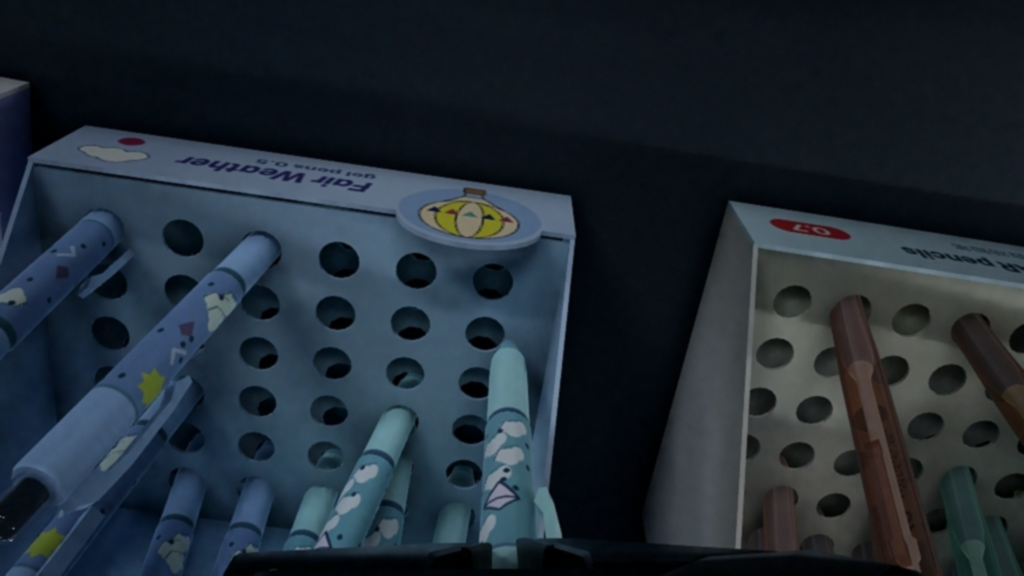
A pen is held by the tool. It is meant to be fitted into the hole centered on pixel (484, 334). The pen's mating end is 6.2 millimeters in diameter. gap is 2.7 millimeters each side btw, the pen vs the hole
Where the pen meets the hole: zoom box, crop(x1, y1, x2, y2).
crop(430, 290, 580, 440)
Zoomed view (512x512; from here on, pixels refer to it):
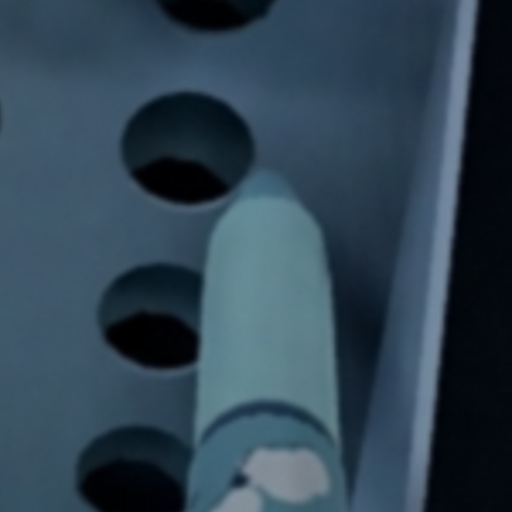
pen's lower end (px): (266, 180)
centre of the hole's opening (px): (187, 151)
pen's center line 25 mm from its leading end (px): (267, 308)
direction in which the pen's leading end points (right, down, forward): [-0.01, -0.34, 0.94]
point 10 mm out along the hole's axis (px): (184, 208)
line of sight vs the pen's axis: 24°
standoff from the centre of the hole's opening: 1.7 mm
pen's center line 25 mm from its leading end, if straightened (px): (265, 333)
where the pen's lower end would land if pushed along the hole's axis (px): (267, 170)
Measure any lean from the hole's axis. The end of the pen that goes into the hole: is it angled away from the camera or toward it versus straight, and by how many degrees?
Away from the camera, 5°
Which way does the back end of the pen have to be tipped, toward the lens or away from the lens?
Away from the lens
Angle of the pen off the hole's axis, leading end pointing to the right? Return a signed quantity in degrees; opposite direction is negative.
0
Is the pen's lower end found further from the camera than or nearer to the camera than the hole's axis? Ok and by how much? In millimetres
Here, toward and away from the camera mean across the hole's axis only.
1.6 mm further
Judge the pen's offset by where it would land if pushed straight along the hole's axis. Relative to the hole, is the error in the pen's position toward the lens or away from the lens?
Away from the lens
